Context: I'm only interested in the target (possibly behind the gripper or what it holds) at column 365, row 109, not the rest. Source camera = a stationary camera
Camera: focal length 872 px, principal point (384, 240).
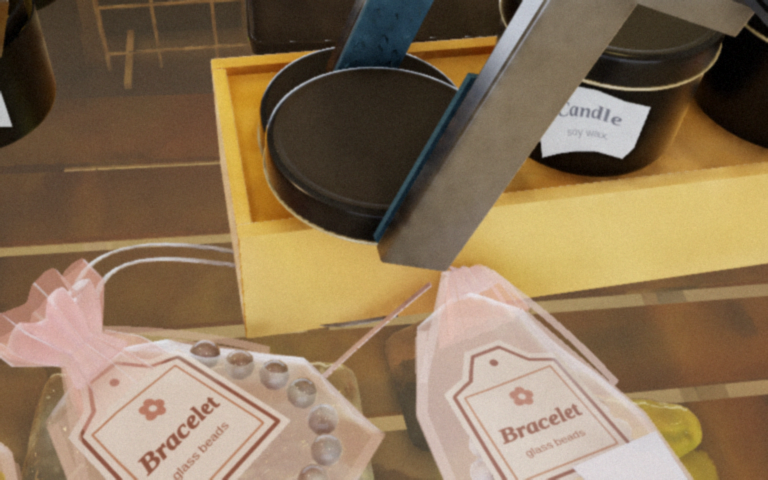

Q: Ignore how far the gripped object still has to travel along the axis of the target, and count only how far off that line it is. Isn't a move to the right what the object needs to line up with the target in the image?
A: No

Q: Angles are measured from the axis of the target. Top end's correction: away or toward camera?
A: toward

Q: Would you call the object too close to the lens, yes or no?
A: Yes

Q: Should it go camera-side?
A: No.
